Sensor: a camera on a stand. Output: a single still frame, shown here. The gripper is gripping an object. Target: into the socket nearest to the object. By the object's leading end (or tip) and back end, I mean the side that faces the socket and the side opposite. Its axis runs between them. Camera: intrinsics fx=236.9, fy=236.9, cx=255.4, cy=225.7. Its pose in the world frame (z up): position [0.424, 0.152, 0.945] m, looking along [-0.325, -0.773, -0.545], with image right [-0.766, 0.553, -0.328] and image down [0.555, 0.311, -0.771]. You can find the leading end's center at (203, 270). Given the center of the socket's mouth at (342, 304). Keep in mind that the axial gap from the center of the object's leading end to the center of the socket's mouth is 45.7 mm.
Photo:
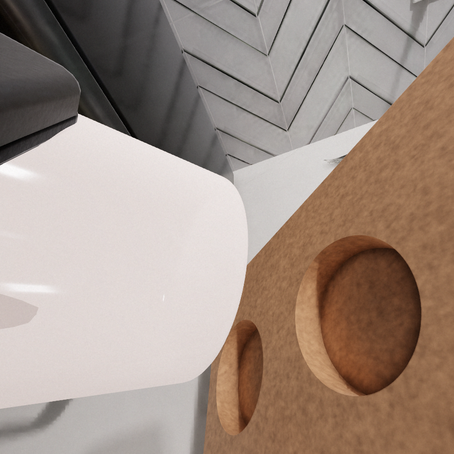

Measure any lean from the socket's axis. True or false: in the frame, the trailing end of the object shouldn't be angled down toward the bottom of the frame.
True
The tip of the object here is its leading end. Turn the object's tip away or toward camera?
toward
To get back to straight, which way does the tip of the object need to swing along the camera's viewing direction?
Toward the camera
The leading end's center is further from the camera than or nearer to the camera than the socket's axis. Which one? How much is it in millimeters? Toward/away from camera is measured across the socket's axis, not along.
Nearer, 0.5 mm
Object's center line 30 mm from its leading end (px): (39, 244)
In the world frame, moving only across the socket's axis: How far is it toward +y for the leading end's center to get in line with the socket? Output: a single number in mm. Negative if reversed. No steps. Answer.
-1.1
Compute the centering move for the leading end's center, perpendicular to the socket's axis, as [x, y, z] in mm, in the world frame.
[-1.7, -1.1, 0.9]
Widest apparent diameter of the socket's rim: 161 px
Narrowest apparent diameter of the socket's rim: 125 px
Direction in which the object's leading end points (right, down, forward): [0.82, 0.24, 0.51]
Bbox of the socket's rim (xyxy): [295, 235, 421, 396]
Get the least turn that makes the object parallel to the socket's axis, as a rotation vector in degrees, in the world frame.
[6, -4, -7]
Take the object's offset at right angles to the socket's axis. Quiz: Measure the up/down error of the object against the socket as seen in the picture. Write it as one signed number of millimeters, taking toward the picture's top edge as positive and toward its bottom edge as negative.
-2.2 mm
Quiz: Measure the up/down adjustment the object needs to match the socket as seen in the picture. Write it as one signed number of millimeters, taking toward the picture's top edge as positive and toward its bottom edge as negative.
+2.2 mm
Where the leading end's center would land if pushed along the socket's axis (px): (341, 312)
